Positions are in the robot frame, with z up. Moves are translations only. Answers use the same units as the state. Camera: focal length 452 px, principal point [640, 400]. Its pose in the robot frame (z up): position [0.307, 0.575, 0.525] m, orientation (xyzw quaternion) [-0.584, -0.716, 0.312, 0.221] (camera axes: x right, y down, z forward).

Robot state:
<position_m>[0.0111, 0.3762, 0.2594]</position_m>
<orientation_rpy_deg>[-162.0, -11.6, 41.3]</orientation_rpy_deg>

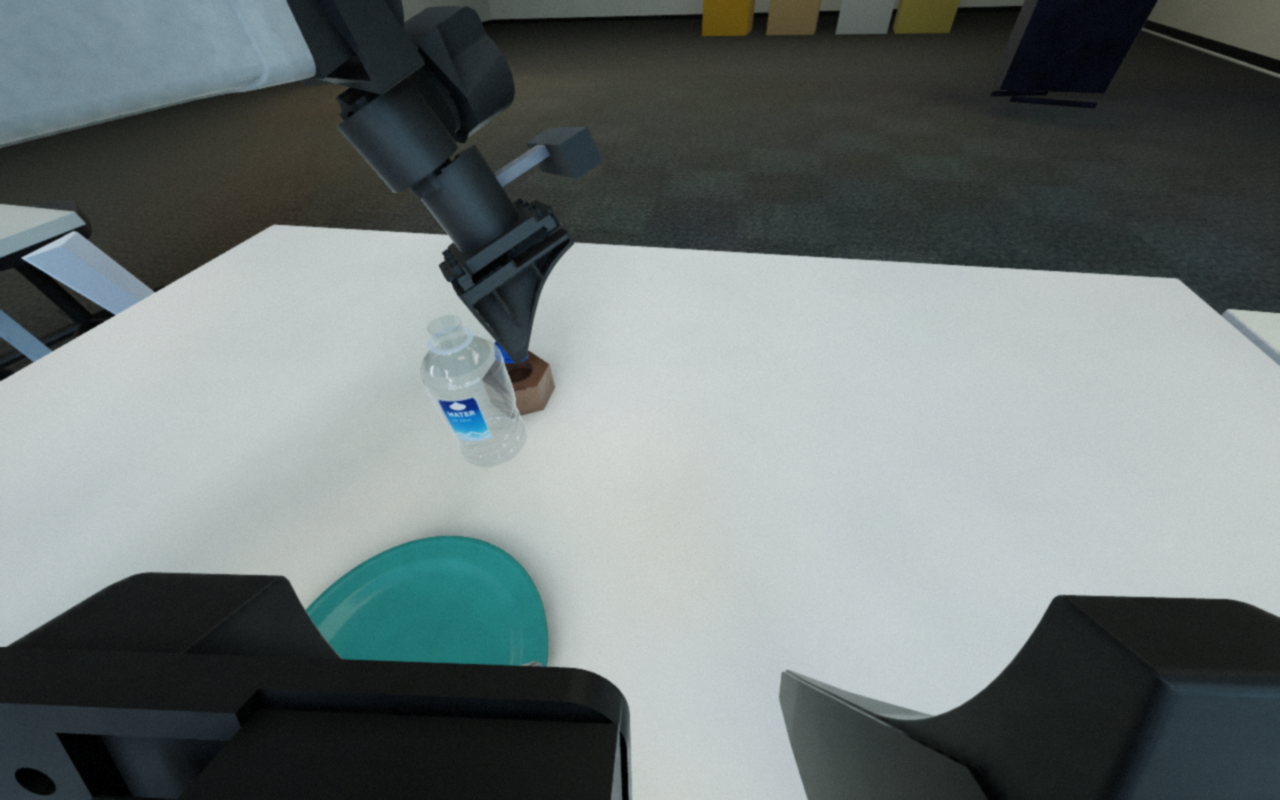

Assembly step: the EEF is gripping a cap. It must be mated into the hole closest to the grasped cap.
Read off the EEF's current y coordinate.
0.3762 m
